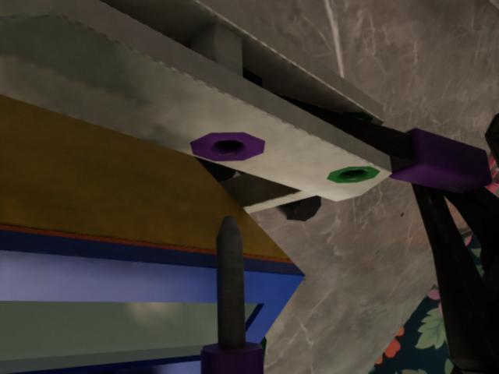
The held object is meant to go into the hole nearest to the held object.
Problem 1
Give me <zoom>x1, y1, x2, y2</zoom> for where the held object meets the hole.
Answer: <zoom>120, 110, 380, 370</zoom>
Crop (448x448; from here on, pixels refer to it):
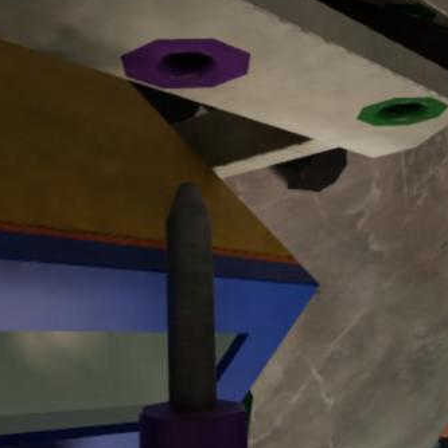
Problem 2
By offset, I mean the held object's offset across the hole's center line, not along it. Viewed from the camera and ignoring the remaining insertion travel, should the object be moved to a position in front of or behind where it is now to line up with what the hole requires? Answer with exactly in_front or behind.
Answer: in_front
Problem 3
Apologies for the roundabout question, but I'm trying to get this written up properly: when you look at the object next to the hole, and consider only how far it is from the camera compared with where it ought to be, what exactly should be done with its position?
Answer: Move it closer to the camera
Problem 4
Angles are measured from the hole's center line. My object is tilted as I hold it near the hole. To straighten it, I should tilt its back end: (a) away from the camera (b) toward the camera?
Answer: b
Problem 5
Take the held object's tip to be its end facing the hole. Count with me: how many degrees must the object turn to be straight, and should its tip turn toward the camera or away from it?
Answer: 8 degrees, away from the camera.
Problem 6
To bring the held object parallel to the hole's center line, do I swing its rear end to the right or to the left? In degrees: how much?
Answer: 0 deg
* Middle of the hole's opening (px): (186, 65)
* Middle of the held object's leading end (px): (187, 183)
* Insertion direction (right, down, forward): [-0.03, -0.95, 0.30]
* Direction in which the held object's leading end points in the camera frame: [-0.03, -0.98, 0.17]
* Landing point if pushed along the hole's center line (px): (185, 70)
